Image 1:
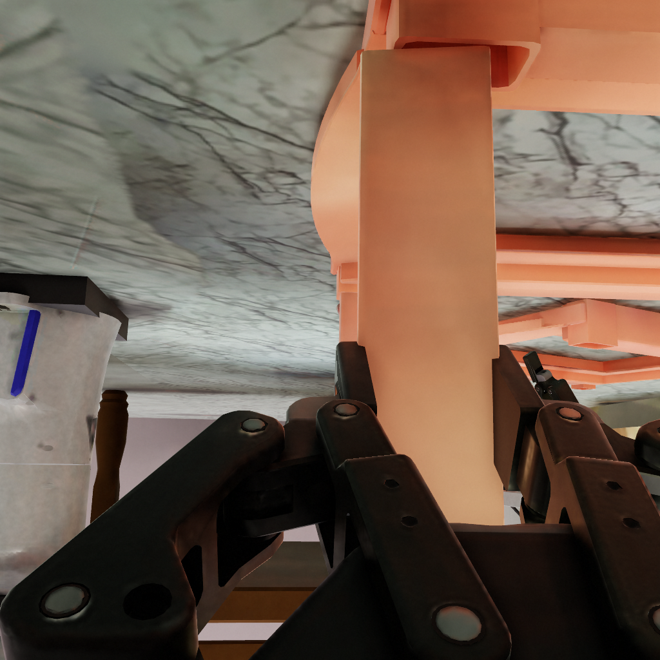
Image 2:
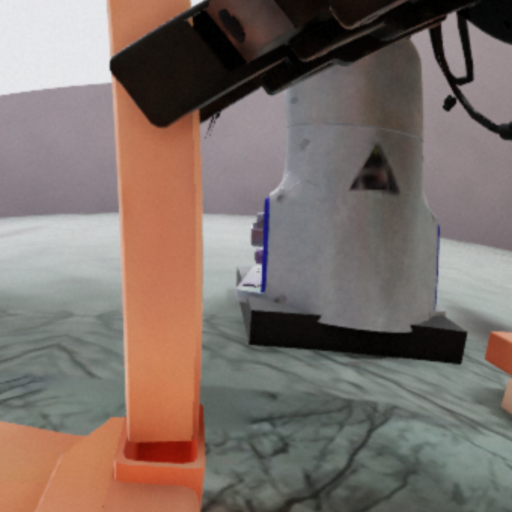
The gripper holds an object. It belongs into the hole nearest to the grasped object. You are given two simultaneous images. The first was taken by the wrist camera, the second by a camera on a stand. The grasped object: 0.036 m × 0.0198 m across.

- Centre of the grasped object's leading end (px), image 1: (423, 69)
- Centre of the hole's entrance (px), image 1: (459, 65)
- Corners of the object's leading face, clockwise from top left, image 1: (360, 50), (491, 45), (481, 85), (363, 89)
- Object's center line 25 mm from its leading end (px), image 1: (424, 148)
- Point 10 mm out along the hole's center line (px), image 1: (460, 96)
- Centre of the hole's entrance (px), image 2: (163, 429)
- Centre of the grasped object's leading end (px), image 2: (158, 413)
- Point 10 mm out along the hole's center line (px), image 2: (164, 398)
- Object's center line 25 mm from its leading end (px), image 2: (158, 335)
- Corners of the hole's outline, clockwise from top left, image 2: (134, 401), (197, 404), (198, 464), (120, 460)
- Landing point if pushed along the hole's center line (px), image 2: (158, 413)
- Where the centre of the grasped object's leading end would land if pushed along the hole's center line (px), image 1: (423, 68)

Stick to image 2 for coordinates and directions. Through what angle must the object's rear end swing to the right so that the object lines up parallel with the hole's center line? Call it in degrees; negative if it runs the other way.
0.8

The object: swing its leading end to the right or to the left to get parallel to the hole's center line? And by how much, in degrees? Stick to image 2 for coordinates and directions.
Left, 0.8°

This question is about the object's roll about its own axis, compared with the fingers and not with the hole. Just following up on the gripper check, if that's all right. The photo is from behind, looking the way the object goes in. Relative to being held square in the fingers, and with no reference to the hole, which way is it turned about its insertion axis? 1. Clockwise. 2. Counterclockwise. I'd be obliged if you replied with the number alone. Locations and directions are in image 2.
2

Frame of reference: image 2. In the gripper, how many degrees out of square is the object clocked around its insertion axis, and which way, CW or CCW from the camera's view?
7.9° CCW

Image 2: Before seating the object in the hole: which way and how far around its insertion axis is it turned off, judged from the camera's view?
counterclockwise 8.0°

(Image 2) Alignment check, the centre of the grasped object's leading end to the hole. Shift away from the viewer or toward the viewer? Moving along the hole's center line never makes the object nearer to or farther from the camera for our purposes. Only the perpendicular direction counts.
Toward

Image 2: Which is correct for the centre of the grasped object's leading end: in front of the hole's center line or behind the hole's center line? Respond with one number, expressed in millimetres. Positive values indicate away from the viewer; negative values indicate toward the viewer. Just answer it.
10.4

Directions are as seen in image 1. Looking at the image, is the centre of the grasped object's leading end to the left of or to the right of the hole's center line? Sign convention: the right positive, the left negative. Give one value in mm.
-10.5

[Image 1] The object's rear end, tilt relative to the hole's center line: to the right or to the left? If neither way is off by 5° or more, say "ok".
ok
